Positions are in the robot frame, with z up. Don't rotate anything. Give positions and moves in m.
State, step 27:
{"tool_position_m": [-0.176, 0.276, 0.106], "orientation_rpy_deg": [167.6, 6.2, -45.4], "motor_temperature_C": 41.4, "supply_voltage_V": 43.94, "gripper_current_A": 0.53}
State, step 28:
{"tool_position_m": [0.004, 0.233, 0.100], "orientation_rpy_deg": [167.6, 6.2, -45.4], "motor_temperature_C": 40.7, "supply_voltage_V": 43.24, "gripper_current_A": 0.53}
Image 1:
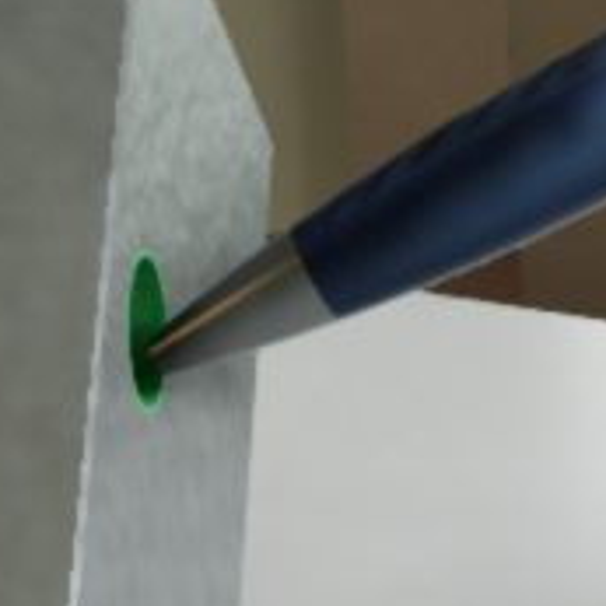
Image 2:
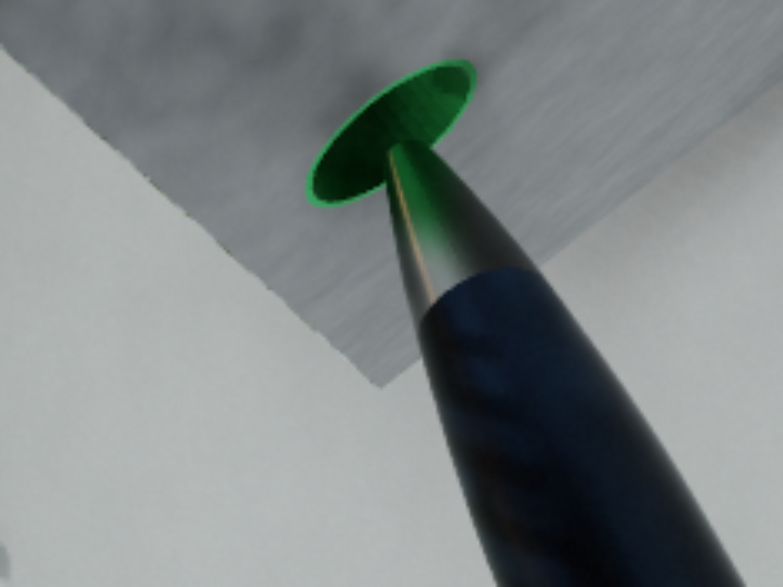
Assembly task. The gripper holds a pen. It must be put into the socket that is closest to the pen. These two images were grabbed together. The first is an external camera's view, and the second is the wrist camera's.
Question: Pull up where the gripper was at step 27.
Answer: [-0.176, 0.276, 0.106]
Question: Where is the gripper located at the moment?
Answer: [0.004, 0.233, 0.100]
